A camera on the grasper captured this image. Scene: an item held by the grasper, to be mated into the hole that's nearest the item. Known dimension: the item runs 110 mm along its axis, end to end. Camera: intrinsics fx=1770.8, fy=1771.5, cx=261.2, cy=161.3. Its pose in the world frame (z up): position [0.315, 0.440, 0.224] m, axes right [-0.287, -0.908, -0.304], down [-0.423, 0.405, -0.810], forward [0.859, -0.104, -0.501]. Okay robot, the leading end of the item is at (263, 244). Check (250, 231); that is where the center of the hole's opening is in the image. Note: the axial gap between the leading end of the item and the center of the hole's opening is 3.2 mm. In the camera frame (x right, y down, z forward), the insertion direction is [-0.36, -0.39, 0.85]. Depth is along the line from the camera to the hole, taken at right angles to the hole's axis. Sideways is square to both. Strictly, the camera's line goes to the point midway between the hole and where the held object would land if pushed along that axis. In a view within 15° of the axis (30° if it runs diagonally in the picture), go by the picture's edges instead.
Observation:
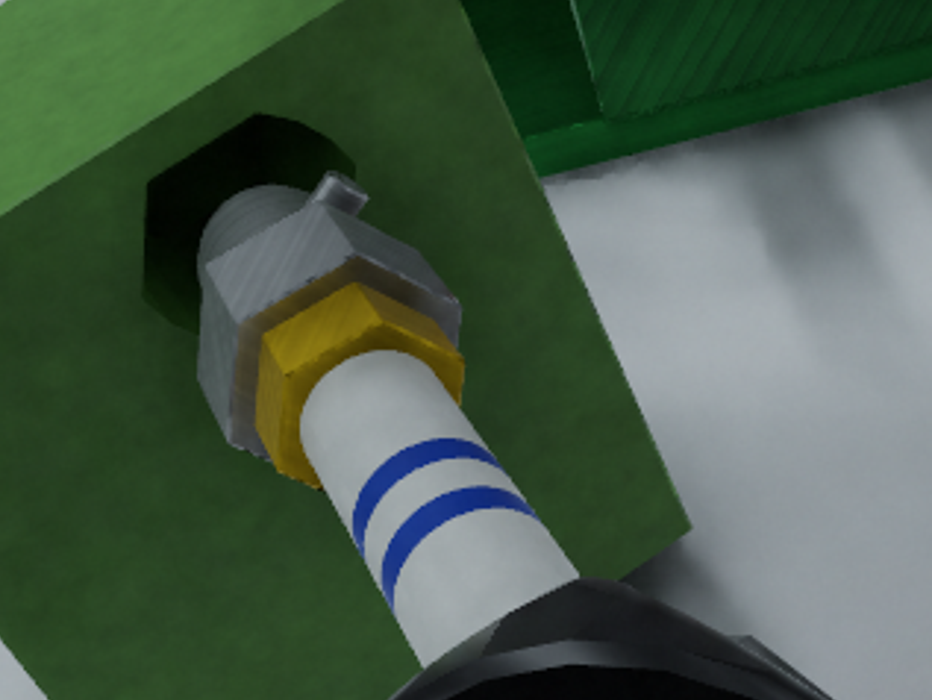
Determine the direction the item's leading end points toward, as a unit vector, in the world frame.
[1.00, 0.00, -0.04]
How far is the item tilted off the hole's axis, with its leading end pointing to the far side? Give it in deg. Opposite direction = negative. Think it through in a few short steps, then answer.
If it were straight, the item would be seen about 34° from end-on
It's seen about 31° from end-on
Its tail end leans 34 - 31 = 3° to the near side, so its leading end points to the far side
Answer: 3
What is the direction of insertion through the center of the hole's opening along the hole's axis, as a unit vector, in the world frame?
[1.00, 0.08, 0.00]
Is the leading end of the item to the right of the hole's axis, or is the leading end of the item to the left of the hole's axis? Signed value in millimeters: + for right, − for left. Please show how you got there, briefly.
Leading end at (263, 244), hole at (250, 231)
Gap along the axis ≈ 3.2 mm
Pushed straight in, it lands at (252, 231)
Its miss has a component of 1.8 px right
Scale that way ≈ 9.26 px/mm
Offset = 1.8 / 9.26 = 0.2 mm
Answer: 0.2
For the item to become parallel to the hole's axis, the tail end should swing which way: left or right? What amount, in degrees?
Right, 4°
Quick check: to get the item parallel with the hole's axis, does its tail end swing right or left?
Right
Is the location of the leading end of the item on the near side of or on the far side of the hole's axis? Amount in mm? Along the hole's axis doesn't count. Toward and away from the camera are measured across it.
Far side, 0.3 mm
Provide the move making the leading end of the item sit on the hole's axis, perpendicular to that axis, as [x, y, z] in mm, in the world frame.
[0.0, 0.3, 0.2]
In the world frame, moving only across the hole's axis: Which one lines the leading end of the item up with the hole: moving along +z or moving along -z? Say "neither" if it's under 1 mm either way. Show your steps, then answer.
Move right ≈ -0.2 mm, along [0.08, -0.96, 0.27]
Move to the far side ≈ -0.3 mm, along [0.02, -0.27, -0.96]
z: -0.2 × 0.27 + -0.3 × -0.96 = 0.2 mm
Answer: neither
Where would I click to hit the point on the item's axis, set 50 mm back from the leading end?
(430, 509)
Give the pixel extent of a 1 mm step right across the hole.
9.3
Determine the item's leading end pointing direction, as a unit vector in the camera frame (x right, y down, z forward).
[-0.27, -0.39, 0.88]
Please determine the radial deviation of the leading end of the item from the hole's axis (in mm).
0.3 mm
